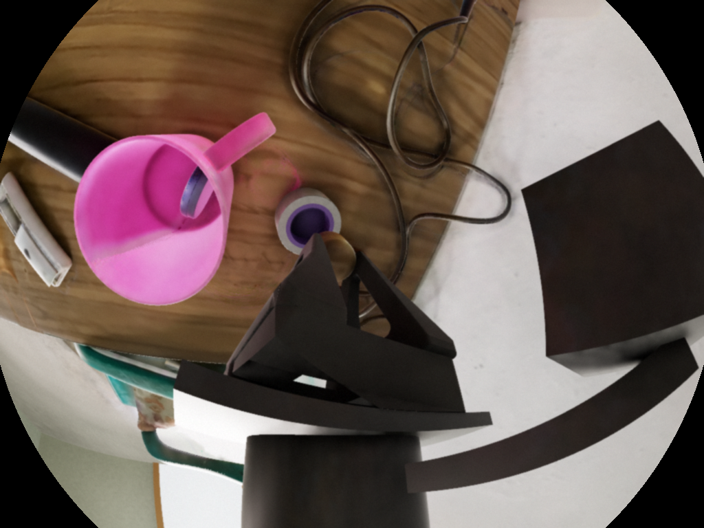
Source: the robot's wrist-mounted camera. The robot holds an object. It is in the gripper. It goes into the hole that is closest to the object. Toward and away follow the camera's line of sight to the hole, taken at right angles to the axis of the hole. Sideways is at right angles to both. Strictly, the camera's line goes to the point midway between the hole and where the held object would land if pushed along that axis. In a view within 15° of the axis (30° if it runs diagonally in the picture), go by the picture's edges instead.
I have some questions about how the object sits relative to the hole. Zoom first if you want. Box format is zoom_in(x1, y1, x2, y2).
zoom_in(270, 160, 410, 300)
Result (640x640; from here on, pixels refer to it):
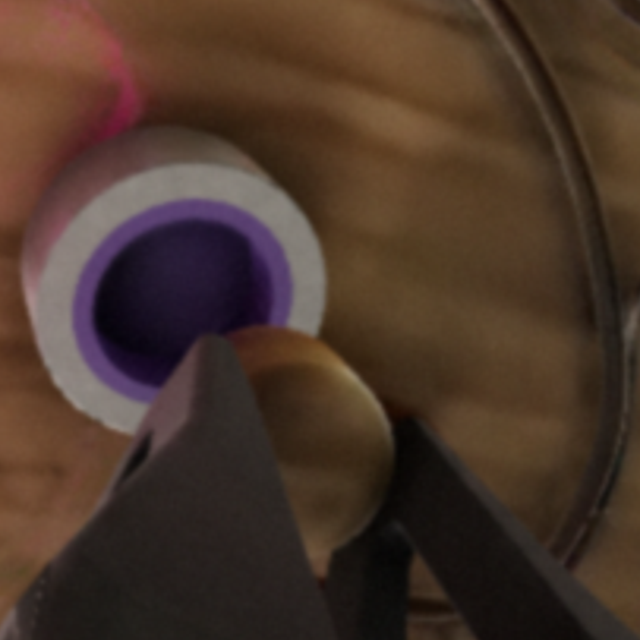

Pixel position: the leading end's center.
[258, 419]

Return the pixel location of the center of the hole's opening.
[184, 306]

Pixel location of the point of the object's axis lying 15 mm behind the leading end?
[283, 454]

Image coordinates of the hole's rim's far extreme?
[225, 376]

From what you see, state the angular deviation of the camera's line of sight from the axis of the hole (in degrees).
26

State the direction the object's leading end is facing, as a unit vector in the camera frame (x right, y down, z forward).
[-0.30, -0.33, 0.90]

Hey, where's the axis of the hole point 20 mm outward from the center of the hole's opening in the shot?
[212, 354]

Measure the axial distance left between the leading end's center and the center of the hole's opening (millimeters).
48

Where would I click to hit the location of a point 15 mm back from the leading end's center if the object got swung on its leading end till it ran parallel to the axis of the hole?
[292, 476]

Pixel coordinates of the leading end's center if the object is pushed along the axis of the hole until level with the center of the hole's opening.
[179, 288]

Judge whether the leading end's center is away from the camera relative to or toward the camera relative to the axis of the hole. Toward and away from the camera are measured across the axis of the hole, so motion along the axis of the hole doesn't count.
Toward

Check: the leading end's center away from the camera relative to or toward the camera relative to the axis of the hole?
Toward

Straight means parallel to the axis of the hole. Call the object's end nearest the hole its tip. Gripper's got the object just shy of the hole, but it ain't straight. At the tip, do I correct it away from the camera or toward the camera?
Toward

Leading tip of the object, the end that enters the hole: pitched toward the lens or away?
Away
